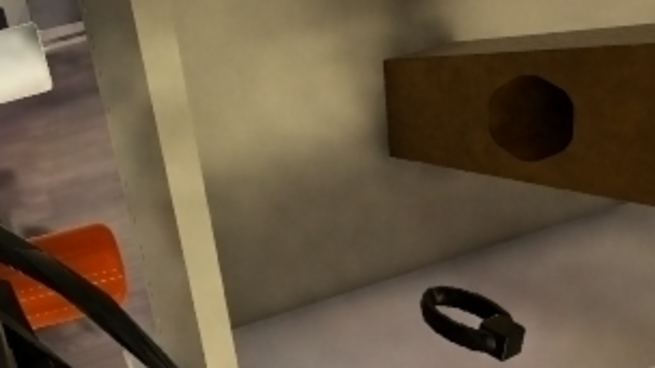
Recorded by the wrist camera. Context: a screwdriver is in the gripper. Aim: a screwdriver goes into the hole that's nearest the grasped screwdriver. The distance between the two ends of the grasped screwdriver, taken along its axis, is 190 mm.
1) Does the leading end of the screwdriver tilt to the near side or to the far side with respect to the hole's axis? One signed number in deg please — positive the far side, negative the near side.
-1

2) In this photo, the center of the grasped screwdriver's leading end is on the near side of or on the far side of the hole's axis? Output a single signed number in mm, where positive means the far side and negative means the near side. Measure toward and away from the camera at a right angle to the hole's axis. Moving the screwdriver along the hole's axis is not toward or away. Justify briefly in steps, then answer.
Leading end at x=119, y=262, hole at x=527, y=119
Gap along the axis ≈ 164.2 mm
Pushed straight in, it lands at x=545, y=143
Its miss has a component of 8.8 px to the near side
Scale that way ≈ 2.67 px/mm
Offset = 8.8 / 2.67 = 3.3 mm
Answer: -3.3

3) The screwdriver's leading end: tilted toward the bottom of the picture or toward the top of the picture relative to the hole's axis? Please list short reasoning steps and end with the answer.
Leading end at x=119, y=262
30 mm back along its center line: x=31, y=283
If it were straight, that would be at x=32, y=287
The difference has a component of 3.5 px toward the top of the picture
At about 3.03 px/mm, that's 3.5 / 3.03 = 1.2 mm
Its rear end leans asin(1.2 / 30) = 2° that way, so its leading end points toward the bottom of the picture
Answer: Down

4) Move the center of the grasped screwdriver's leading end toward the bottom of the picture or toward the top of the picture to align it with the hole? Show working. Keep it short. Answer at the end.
Leading end at x=119, y=262, hole at x=527, y=119
Gap along the axis ≈ 164.2 mm
Pushed straight in, it lands at x=545, y=143
Its miss has a component of 28.1 px toward the bottom of the picture
Scale that way ≈ 2.71 px/mm
Offset = 28.1 / 2.71 = 10.4 mm
Answer: Up
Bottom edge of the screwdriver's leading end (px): x=128, y=301
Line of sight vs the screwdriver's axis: 83 deg
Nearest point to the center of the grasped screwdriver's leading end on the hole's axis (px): x=109, y=233
